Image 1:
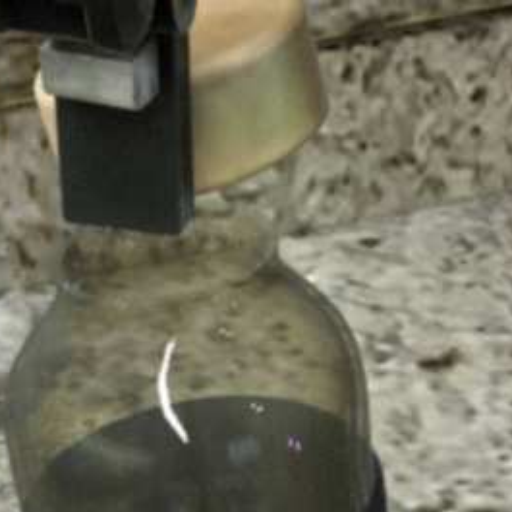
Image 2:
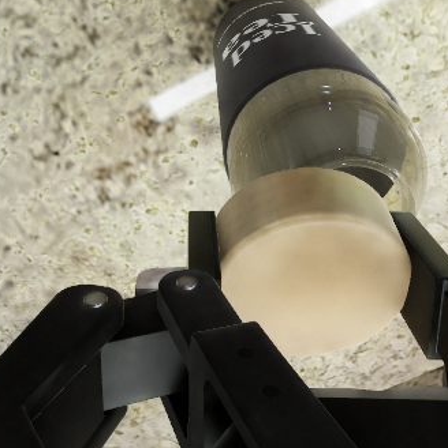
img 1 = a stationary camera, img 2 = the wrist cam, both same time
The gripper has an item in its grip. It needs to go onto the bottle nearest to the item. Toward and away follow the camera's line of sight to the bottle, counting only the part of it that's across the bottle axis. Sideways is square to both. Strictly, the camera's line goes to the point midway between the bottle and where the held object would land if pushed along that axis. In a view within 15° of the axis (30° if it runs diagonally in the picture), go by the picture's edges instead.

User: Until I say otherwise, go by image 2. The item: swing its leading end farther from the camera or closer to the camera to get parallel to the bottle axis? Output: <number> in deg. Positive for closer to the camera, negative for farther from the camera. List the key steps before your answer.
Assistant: If it were straight, the item would be seen about 34° from end-on
It's seen about 43° from end-on
Its rear end leans 43 - 34 = 9° farther from the camera, so its leading end points closer to the camera
=> -9
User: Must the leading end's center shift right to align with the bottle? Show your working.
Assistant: Leading end at (299, 236), bottle at (347, 221)
Gap along the axis ≈ 12.4 mm
Pushed straight on, it lands at (292, 213)
Its miss has a component of 48.3 px left
Scale that way ≈ 3.38 px/mm
Offset = 48.3 / 3.38 = 14.3 mm
=> yes
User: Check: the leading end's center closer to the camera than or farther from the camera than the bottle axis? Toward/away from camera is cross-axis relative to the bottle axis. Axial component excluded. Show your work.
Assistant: Image 2: leading end at (299, 236), bottle at (347, 221)
Image 1: leading end at (200, 146), bottle at (164, 249)
Let g be the gap along the axis, d the offset away from image 2's camera, and s the offset to the right in image 2
s ≈ -14.3 mm
In image 2 it looks -1.1 mm out along the axis: 0.56 g + 0.83 d + 0.06 s = -1.1
In image 1 it looks 17.2 mm out along the axis: 0.9 g + 0.02 d - 0.43 s = 17.2
Solving: g = 12.5 mm, d = -8.7 mm
=> closer
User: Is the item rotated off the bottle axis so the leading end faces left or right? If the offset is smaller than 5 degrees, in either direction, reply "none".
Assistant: none
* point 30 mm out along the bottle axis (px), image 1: (140, 91)
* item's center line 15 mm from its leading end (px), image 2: (308, 276)
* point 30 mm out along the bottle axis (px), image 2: (374, 283)
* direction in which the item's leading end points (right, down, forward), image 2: [-0.02, -0.52, 0.86]
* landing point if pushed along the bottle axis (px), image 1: (208, 208)
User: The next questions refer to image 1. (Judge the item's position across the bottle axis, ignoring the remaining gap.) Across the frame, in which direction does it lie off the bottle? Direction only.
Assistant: right
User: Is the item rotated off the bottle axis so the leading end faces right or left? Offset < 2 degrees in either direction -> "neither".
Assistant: right
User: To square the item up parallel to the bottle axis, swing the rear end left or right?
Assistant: right
